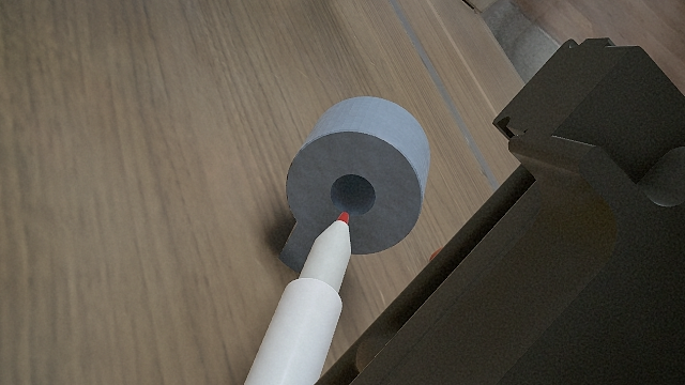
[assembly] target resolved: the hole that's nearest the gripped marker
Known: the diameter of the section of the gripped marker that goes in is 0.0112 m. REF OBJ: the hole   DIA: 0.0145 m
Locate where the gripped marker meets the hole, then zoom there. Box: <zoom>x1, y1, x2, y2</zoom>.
<zoom>270, 160, 420, 310</zoom>
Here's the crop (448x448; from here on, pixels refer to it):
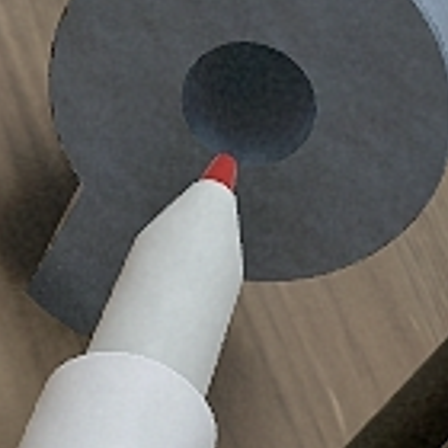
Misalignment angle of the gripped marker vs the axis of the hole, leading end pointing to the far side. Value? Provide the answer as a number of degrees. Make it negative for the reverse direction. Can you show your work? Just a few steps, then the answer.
If it were straight, the gripped marker would be seen about 29° from end-on
It's seen about 39° from end-on
Its tail end leans 39 - 29 = 10° to the far side, so its leading end points to the near side
So: -10
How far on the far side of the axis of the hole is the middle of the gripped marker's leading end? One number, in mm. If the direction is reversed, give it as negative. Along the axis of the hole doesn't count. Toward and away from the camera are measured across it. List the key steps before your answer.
Leading end at [227, 158], hole at [248, 104]
Gap along the axis ≈ 12.2 mm
Pushed straight in, it lands at [247, 106]
Its miss has a component of 2.5 px to the far side
Scale that way ≈ 8.36 px/mm
Offset = 2.5 / 8.36 = 0.3 mm
So: 0.3
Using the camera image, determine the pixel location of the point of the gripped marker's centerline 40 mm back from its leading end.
[124, 430]
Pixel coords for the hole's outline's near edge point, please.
[271, 46]
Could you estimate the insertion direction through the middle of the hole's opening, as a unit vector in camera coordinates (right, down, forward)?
[0.18, -0.42, 0.89]
